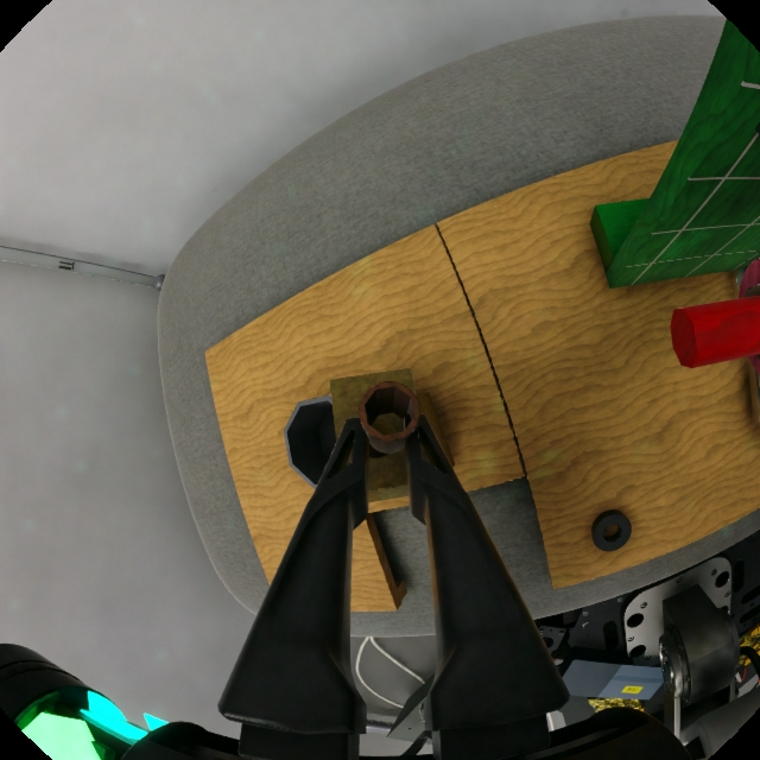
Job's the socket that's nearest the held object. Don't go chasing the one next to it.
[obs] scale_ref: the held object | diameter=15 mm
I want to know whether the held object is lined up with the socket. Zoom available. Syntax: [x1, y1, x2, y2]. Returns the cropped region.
[290, 350, 460, 520]
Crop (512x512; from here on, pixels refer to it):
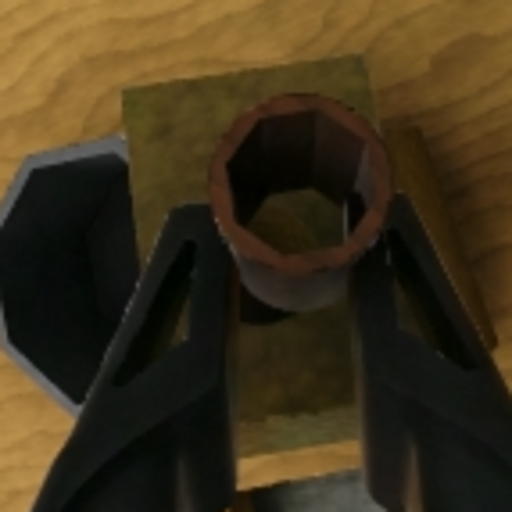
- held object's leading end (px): [299, 242]
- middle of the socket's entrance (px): [258, 263]
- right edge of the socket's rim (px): [322, 262]
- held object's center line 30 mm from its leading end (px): [300, 181]
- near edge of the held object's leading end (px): [301, 311]
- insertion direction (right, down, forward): [0.01, 0.50, 0.87]
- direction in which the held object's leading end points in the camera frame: [0.02, 0.31, 0.95]
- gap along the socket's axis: 21 mm
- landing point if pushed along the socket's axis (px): [297, 302]

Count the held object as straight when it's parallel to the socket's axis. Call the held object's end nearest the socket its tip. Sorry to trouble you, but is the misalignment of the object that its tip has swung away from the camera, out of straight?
Yes

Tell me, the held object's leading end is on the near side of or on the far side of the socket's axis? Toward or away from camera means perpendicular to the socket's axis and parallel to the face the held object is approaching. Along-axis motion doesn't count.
near side

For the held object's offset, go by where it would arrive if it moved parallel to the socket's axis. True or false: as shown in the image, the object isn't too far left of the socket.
True

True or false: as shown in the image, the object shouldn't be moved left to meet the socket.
False
